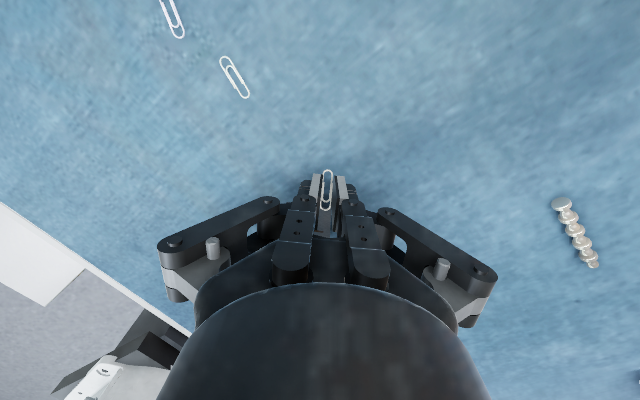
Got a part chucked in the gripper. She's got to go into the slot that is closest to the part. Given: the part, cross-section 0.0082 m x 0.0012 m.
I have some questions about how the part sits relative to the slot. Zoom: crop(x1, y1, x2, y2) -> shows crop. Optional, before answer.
crop(260, 160, 360, 260)
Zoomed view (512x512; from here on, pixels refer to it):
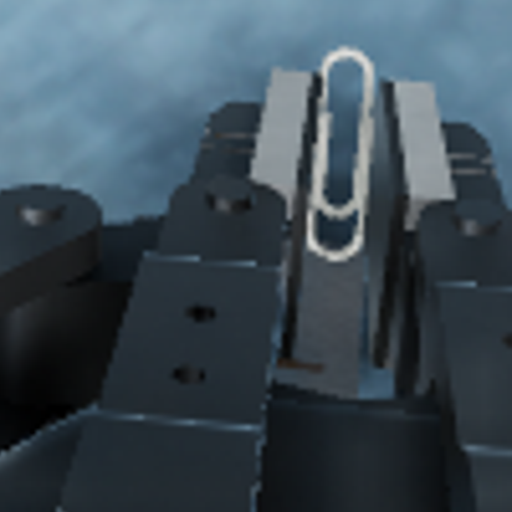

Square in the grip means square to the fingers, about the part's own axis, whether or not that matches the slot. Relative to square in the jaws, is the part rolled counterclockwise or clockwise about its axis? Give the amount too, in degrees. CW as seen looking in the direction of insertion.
Unclear from this view: somewhere between 6.0° clockwise and 29.0° counterclockwise. A closer look or another angle would help.

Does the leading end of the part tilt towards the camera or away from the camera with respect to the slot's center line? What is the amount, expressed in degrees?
18.5° towards

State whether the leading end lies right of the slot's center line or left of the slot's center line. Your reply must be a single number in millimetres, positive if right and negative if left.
3

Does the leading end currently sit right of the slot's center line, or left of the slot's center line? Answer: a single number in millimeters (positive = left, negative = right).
-3

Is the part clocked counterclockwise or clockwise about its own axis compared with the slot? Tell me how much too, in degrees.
Can't tell exactly from this view: probably between 11.0° clockwise and 24.0° counterclockwise. A closer look or another angle would help.
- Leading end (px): [332, 259]
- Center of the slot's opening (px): [293, 364]
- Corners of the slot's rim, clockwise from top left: [262, 355], [325, 364], [324, 373], [261, 364]
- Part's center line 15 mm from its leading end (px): [343, 150]
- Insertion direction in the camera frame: [-0.14, 0.86, 0.50]
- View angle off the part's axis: 76.7°
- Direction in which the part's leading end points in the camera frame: [-0.09, 0.98, 0.19]
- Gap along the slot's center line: 18 mm
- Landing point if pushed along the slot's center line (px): [313, 366]
